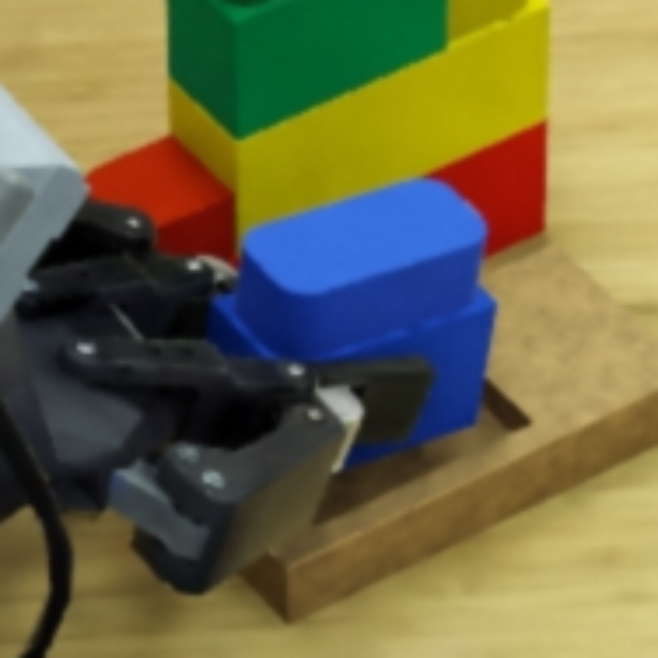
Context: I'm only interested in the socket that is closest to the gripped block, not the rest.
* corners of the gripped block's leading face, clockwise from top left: (192, 421), (407, 351), (478, 424), (262, 497)

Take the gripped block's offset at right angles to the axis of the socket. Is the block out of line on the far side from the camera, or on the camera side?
On the camera side, 2.3 mm.
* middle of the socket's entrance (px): (386, 436)

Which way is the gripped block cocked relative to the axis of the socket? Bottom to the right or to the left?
left

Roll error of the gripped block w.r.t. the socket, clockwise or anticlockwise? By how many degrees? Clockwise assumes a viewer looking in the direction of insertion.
clockwise, 1°
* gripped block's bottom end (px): (336, 422)
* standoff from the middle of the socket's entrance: 6.7 mm
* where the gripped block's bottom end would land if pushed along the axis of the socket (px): (336, 442)
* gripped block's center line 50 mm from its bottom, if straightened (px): (335, 269)
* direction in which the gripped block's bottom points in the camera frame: [-0.14, 0.79, 0.59]

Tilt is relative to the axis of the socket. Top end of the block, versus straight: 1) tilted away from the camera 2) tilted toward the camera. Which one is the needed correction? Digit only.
2

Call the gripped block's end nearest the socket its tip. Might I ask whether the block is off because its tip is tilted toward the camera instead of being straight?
Yes
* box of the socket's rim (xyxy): [238, 348, 534, 527]
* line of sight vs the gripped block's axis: 51°
